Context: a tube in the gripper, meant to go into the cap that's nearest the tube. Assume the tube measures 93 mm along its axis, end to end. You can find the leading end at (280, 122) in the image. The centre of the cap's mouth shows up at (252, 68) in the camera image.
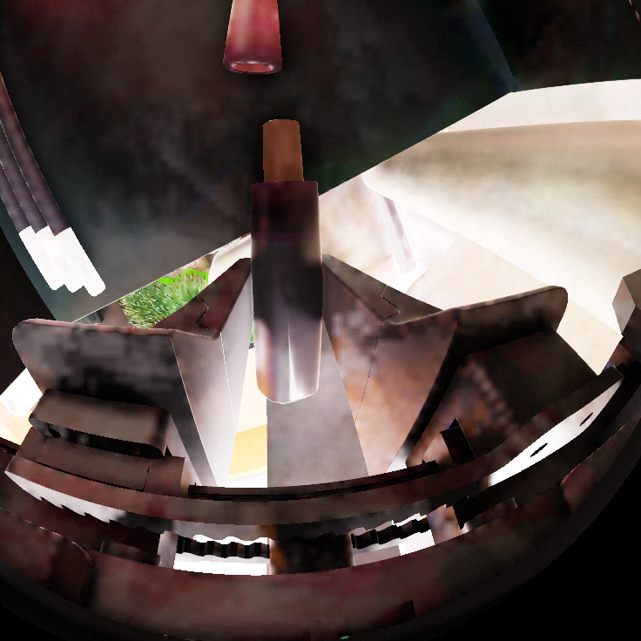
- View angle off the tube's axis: 77°
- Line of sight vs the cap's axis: 76°
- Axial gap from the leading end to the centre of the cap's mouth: 18 mm
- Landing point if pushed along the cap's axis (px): (283, 68)
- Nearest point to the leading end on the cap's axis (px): (249, 121)

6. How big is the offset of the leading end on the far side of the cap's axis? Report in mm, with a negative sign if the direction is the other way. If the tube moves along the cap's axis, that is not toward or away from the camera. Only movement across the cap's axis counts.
-1

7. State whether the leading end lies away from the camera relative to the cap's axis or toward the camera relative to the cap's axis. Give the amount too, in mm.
1 mm toward

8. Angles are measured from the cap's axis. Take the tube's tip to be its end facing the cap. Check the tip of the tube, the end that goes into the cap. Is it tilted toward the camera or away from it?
Away from it

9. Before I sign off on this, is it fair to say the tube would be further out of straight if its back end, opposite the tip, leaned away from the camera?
No

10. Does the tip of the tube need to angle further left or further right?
Further right

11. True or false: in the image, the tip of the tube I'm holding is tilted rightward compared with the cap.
False

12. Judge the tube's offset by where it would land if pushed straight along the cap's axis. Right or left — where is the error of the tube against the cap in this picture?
Right

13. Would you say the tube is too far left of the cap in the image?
No
